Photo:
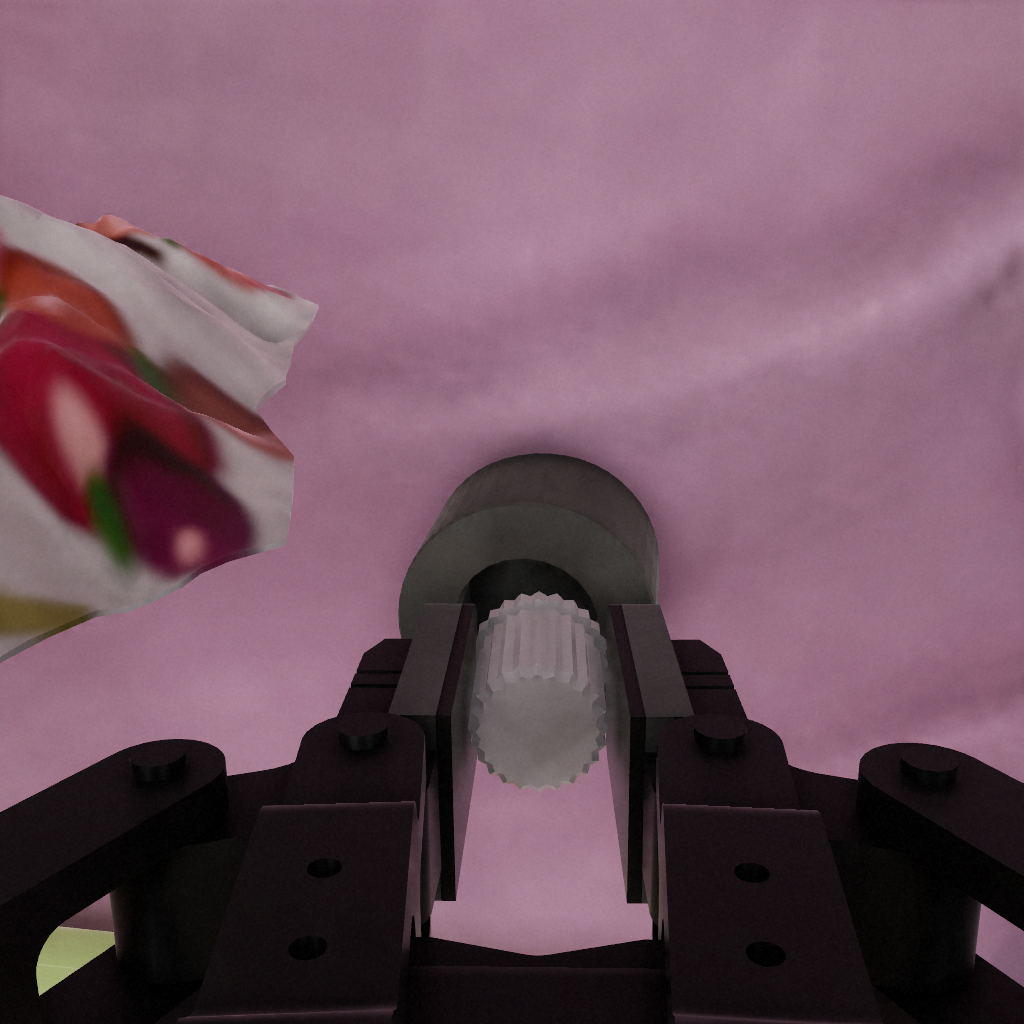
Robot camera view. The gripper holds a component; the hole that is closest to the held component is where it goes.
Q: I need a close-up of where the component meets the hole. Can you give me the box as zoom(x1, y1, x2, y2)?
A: zoom(440, 510, 750, 820)
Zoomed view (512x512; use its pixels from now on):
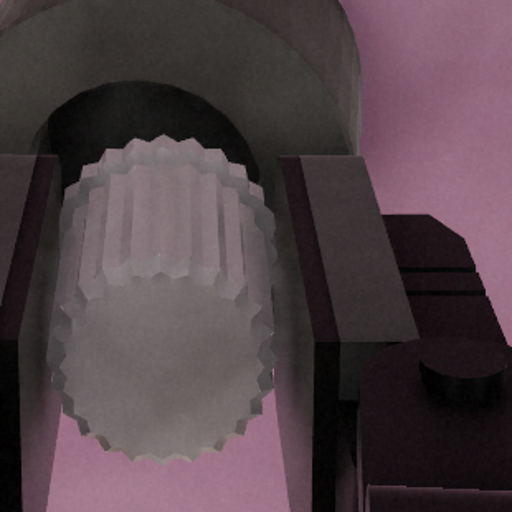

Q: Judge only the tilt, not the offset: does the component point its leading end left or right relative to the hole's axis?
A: Left

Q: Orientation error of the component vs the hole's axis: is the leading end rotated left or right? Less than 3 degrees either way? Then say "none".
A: Left

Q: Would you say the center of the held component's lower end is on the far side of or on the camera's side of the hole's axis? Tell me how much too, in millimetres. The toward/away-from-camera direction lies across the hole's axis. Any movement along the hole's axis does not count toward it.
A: Camera's side, 2.8 mm

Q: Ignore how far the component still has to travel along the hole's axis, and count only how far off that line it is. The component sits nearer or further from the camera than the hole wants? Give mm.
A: Nearer, 2.8 mm.

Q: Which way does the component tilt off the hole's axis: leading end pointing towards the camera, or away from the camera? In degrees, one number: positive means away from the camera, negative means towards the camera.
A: 5

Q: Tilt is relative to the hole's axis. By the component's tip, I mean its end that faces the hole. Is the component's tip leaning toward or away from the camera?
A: It's leaning away from the camera.
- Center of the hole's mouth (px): (141, 192)
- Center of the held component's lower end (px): (164, 241)
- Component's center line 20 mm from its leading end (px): (161, 346)
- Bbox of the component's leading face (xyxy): [51, 134, 277, 344]
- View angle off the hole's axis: 26 degrees
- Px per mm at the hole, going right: 11.2
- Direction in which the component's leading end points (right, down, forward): [0.03, -0.26, 0.96]
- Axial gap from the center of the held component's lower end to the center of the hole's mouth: 13.3 mm
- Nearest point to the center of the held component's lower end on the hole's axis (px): (121, 260)
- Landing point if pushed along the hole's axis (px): (180, 174)
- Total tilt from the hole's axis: 7 degrees
